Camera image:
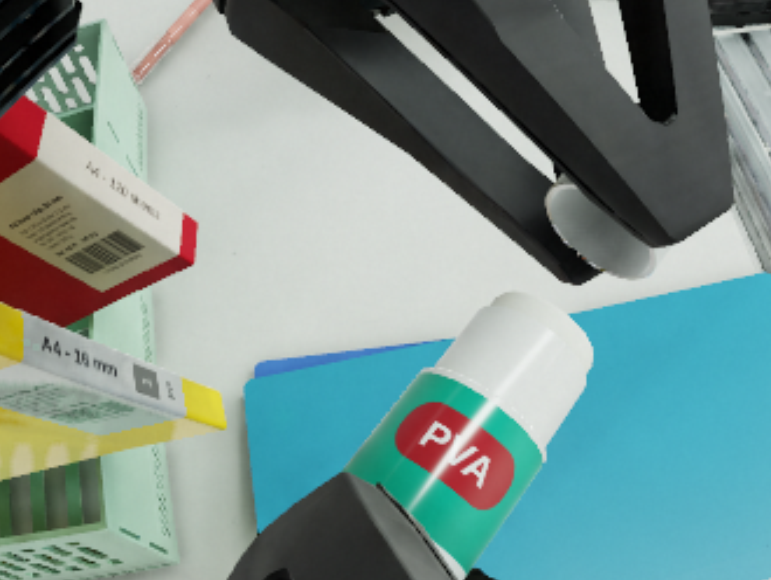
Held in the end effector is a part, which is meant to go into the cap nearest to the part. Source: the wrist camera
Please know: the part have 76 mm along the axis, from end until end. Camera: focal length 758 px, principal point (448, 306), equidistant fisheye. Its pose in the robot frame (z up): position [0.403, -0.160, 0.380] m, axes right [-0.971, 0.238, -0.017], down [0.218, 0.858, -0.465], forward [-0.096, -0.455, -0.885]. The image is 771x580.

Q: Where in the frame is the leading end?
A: (545, 329)

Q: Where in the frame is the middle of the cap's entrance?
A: (599, 233)

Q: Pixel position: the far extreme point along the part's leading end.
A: (529, 348)

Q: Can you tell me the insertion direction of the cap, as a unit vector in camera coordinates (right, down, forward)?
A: [0.62, -0.72, 0.32]

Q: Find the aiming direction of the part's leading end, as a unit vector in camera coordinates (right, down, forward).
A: [0.57, -0.71, 0.40]

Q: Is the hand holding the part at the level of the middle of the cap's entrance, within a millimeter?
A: no

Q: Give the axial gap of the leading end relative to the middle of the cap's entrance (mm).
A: 18.8 mm

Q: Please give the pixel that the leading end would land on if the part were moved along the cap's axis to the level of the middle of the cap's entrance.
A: (619, 233)

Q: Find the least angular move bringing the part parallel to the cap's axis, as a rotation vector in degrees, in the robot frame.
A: [-3, 3, -3]

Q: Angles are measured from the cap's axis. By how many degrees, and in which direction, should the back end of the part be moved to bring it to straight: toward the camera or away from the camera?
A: 5.0°, away from the camera

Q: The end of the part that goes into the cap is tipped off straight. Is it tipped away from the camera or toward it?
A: away

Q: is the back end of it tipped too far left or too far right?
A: right

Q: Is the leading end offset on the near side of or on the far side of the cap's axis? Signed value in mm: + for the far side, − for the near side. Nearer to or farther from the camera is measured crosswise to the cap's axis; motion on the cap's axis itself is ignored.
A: -3.5

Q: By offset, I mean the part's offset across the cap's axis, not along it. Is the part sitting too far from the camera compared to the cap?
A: No

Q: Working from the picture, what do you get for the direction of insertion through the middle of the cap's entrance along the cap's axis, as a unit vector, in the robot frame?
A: [-0.79, -0.61, 0.04]
